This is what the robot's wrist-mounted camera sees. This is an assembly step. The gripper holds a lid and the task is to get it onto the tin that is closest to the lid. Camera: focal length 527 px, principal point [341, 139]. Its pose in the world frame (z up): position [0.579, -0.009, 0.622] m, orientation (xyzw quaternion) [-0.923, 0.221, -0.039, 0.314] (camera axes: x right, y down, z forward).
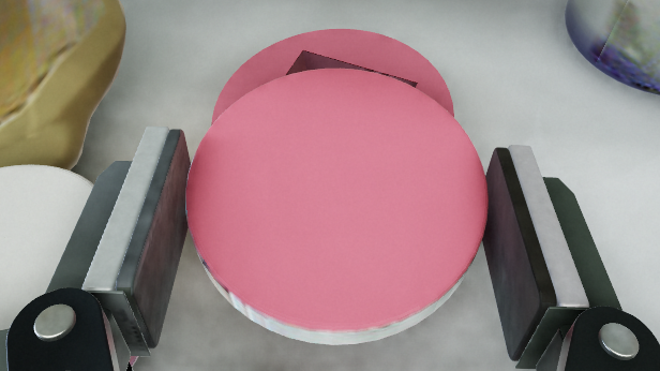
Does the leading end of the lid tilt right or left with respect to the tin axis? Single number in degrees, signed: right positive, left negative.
-5
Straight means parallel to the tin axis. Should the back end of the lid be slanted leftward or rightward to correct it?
It should be slanted leftward.
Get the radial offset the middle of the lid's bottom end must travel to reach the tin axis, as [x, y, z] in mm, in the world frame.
[11.0, 27.9, 0.0]
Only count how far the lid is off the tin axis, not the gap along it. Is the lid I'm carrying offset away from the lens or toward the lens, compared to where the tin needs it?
It's offset toward the lens.
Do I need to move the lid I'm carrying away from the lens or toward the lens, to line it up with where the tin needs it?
I need to move it away from the lens.
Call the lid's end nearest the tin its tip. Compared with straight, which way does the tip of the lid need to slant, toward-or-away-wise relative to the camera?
Toward the camera
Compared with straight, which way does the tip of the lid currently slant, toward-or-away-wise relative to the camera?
Away from the camera
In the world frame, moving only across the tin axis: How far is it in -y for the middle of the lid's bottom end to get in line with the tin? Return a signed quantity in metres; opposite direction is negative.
-0.028
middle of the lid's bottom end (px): [337, 195]
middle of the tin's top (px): [331, 110]
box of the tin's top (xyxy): [211, 28, 454, 218]
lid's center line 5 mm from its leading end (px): [337, 184]
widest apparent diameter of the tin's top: 245 px
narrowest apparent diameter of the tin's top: 188 px
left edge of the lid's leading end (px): [191, 209]
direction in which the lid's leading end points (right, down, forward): [-0.02, 0.58, 0.81]
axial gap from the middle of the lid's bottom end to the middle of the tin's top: 0.006 m
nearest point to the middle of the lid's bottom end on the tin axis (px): [329, 96]
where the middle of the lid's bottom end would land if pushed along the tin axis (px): [338, 207]
